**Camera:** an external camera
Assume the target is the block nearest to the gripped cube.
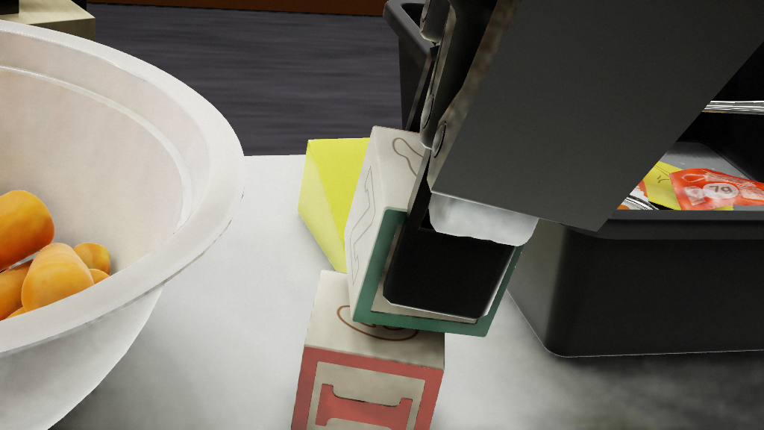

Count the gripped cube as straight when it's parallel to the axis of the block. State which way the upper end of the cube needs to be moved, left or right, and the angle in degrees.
Left, 5 degrees
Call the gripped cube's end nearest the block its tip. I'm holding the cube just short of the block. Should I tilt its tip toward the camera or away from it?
Toward the camera.
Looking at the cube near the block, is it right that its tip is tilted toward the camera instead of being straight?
No
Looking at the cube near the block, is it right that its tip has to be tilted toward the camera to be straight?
Yes
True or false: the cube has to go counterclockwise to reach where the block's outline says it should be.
False.
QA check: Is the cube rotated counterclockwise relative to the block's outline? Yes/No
Yes
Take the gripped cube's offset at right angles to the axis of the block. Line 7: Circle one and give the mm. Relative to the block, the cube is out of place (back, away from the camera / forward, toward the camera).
Back, away from the camera, 6 mm
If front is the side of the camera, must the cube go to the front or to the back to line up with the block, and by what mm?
To the front, 6 mm.
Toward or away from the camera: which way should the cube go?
Toward the camera
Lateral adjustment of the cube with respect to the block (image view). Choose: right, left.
Left
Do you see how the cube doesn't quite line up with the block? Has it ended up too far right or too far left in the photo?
It's ended up too far right.
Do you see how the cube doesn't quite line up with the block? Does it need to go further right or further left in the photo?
It needs to go further left.
